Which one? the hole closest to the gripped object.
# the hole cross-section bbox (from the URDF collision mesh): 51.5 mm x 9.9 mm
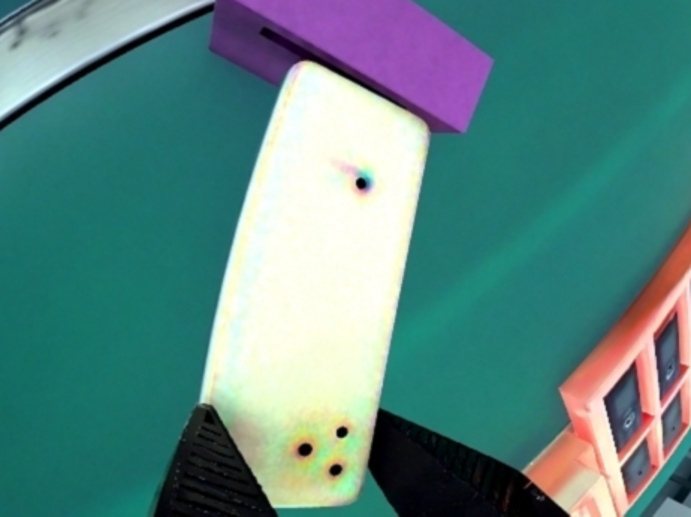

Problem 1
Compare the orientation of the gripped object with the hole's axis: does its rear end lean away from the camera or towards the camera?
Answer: Towards

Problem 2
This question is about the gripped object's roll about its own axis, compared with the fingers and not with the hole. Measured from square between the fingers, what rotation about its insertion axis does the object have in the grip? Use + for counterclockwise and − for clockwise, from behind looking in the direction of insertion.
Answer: 14°

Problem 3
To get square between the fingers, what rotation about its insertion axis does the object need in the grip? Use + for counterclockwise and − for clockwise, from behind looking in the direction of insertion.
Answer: -14°

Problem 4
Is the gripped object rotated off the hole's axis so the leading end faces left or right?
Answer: Left

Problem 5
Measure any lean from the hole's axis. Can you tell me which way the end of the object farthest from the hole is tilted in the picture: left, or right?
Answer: Right

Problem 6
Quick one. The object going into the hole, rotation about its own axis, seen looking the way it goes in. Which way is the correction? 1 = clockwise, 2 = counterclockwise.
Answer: 2
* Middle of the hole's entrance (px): (334, 71)
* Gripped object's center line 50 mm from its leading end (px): (322, 258)
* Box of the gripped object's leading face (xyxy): [294, 54, 430, 126]
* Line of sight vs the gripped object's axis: 63°
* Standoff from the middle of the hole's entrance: 2.5 mm
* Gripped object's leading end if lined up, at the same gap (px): (331, 78)
